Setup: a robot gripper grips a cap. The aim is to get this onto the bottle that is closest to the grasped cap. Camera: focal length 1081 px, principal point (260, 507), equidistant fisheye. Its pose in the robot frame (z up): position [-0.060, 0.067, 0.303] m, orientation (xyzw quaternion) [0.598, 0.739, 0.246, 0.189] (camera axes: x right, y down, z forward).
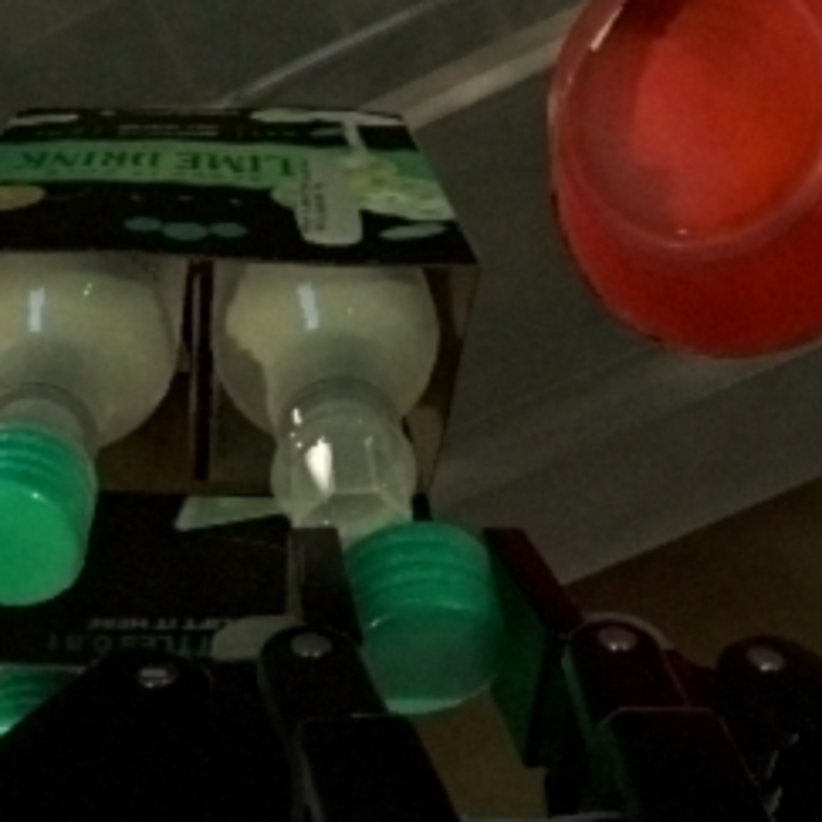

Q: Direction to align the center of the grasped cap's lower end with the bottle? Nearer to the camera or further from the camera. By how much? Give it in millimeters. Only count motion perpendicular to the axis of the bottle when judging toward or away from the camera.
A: 3.7 mm nearer

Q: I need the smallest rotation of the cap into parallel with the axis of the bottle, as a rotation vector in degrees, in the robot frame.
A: [2, -6, 0]

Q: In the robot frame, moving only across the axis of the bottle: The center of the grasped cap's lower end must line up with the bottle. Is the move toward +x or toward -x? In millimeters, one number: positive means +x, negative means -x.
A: -0.3

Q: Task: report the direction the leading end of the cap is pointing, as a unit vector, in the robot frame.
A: [-0.10, -0.03, -0.99]

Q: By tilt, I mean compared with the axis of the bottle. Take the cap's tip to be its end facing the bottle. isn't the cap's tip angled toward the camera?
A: yes
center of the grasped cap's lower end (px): (410, 578)
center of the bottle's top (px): (352, 534)
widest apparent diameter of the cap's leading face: 164 px
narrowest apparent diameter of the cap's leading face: 113 px
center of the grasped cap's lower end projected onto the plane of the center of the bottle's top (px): (403, 544)
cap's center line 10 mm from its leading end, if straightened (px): (418, 621)
